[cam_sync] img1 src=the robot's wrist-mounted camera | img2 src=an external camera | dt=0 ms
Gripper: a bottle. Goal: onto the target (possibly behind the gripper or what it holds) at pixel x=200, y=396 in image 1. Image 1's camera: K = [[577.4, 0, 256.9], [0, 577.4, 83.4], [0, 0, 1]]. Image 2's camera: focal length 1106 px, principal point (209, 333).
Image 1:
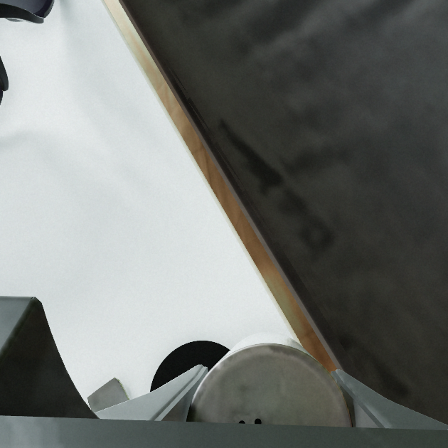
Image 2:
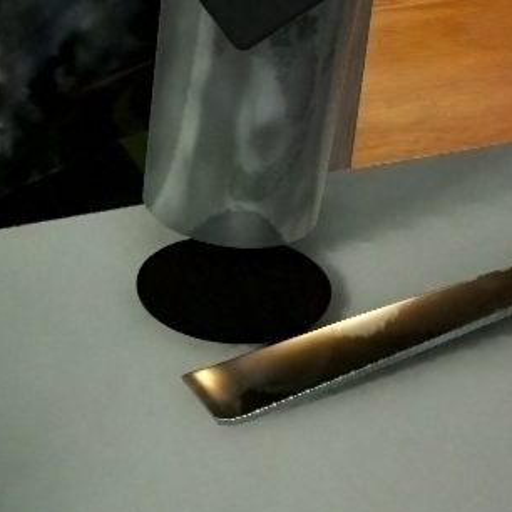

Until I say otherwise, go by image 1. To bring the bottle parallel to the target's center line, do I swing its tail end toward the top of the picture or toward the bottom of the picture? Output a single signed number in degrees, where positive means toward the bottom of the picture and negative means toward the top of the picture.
-4
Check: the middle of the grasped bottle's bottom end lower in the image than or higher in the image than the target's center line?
Higher
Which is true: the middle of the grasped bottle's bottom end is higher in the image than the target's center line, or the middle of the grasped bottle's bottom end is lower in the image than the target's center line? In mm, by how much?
2.7 mm higher
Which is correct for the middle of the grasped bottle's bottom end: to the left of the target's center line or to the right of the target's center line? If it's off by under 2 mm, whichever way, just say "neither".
Right
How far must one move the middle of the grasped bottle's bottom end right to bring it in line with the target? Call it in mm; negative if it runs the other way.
-21.9
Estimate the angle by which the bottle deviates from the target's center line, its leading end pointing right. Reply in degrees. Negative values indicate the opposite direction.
-1
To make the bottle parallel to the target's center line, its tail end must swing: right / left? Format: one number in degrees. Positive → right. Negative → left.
-1
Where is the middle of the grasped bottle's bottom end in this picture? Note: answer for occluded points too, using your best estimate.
(268, 387)
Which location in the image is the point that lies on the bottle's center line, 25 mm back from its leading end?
(268, 397)
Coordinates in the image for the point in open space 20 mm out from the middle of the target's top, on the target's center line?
(191, 400)
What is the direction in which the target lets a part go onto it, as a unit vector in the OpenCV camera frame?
[0.03, 0.43, 0.90]
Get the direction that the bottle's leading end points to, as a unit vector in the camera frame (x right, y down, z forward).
[0.02, 0.37, 0.93]
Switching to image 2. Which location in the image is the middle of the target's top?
(234, 282)
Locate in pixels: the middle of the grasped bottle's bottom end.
(230, 203)
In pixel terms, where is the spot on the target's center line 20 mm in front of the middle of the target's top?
(241, 175)
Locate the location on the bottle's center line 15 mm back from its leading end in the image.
(241, 127)
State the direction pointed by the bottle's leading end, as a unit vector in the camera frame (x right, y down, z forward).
[-0.12, 0.82, 0.55]
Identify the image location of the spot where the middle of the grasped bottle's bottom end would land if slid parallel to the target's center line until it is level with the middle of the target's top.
(229, 219)
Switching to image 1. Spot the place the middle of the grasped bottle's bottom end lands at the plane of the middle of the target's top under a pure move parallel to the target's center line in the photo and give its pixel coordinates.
(268, 386)
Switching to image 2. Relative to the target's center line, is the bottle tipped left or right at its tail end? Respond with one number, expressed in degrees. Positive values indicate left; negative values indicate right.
-4
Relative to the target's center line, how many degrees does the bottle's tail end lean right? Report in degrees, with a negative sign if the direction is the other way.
4
